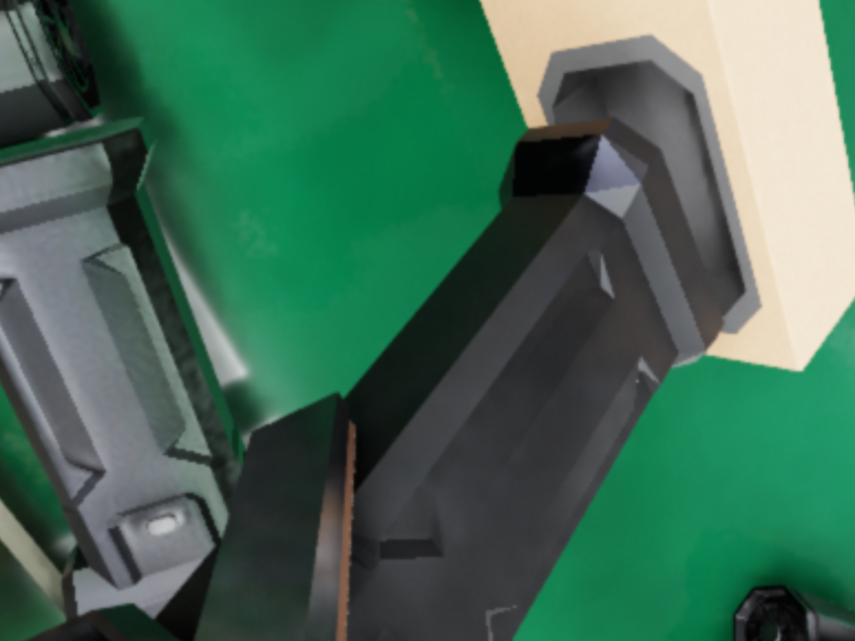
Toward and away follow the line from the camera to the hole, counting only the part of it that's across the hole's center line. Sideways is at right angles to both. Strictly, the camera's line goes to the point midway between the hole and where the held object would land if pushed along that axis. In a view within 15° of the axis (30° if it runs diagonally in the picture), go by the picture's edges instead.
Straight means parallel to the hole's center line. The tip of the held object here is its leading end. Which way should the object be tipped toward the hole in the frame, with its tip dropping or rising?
dropping
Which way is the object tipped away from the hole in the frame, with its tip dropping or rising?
rising
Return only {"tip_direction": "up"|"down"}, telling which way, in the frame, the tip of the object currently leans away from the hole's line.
{"tip_direction": "up"}
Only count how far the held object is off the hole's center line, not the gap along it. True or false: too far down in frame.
True
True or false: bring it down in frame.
False
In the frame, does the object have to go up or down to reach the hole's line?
It has to go up in the frame.
